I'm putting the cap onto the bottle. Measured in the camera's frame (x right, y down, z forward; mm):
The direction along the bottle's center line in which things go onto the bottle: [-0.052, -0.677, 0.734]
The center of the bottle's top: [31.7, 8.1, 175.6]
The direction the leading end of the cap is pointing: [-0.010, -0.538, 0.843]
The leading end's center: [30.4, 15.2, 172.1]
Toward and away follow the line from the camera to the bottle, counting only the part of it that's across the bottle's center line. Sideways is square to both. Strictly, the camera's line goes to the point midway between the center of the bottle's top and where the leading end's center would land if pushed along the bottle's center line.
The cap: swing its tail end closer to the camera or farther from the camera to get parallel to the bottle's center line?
farther

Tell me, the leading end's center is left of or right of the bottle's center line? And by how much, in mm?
2.4 mm left

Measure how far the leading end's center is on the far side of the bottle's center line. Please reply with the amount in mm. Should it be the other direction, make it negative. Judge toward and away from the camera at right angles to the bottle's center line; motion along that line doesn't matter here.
2.3
